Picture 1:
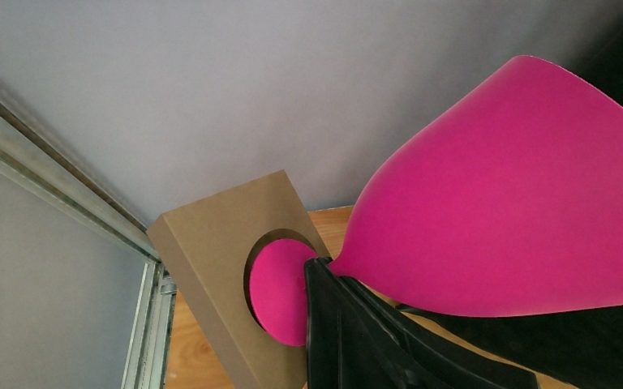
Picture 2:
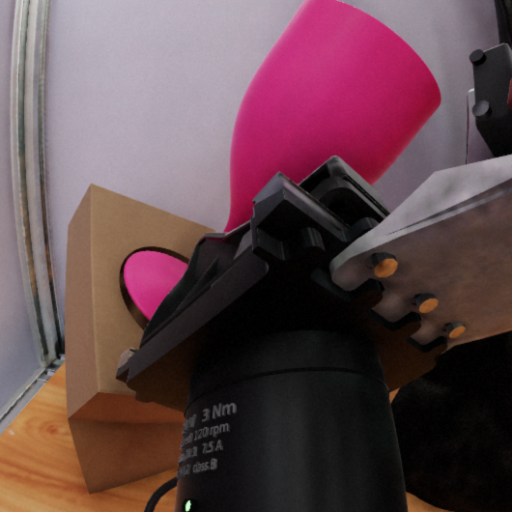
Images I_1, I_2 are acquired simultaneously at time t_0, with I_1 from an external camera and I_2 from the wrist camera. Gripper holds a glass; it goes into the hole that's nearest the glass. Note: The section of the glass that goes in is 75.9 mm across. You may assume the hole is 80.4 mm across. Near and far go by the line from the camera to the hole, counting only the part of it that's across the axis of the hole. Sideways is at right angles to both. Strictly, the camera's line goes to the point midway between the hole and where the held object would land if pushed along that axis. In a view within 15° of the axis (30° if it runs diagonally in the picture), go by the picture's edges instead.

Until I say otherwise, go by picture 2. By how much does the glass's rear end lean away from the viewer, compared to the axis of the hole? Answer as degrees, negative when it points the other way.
9

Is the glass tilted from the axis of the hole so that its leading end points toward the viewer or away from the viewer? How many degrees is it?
toward, 9 degrees

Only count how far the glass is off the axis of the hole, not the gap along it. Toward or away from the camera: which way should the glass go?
Away from the camera

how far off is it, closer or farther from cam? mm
closer, 6.8 mm
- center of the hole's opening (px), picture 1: (289, 277)
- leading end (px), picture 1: (294, 286)
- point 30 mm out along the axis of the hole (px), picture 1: (316, 273)
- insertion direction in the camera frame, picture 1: [-0.69, 0.35, 0.63]
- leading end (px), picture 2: (181, 298)
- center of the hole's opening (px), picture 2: (179, 297)
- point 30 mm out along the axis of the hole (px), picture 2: (209, 267)
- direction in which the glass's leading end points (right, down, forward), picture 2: [-0.55, 0.75, 0.37]
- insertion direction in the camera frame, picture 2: [-0.55, 0.66, 0.51]
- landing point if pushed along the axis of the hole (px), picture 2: (175, 304)
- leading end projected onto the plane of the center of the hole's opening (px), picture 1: (289, 287)

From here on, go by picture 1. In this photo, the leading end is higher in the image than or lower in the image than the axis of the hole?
lower

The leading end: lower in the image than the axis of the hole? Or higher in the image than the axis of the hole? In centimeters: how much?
lower, 0.68 cm

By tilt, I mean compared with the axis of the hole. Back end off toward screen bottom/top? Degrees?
Toward screen top, 9°
